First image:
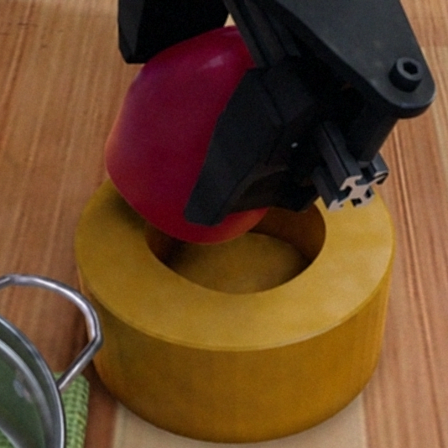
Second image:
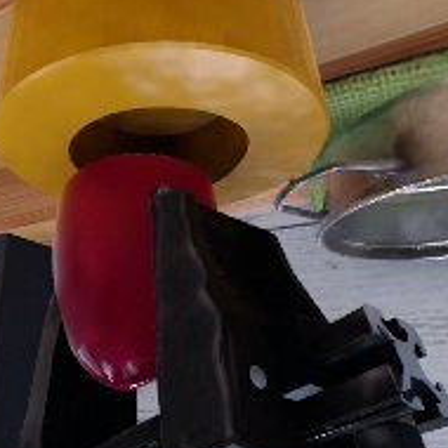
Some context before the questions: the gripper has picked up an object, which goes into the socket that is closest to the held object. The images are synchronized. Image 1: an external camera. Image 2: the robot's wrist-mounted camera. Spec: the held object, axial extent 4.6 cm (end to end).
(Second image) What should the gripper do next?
Tilt the object's back end 20° to the far side, pivoting on its leading end. Shift the object 5.5 mm right and 15.7 mm to the near side. Then push it straight in.

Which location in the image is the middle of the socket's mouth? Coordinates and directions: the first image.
[234, 230]

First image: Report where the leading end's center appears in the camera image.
[190, 172]

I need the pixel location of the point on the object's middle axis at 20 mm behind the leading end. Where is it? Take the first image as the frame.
[211, 117]

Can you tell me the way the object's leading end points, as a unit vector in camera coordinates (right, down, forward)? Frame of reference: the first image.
[-0.29, 0.51, 0.81]

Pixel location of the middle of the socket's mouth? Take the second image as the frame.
[160, 158]

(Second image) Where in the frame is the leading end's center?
[139, 211]

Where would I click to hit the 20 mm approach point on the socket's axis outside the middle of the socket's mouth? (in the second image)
[162, 239]

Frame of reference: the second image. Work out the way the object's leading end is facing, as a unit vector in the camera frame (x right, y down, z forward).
[-0.05, -0.69, 0.72]

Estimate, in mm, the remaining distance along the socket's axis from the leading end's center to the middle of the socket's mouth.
7.5 mm

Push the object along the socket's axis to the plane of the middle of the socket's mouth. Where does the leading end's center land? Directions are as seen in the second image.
[139, 185]

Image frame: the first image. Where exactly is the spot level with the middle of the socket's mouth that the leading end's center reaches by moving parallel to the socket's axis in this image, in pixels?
[191, 196]

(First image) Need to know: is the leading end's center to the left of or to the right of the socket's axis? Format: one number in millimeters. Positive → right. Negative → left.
-10.3

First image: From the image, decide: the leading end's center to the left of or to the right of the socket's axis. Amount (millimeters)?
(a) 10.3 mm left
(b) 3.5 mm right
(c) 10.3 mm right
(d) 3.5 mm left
a

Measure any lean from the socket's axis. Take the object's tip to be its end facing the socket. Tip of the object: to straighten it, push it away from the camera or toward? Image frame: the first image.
Toward

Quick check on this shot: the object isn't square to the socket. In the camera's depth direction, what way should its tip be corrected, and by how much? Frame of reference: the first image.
Toward the camera, 12°
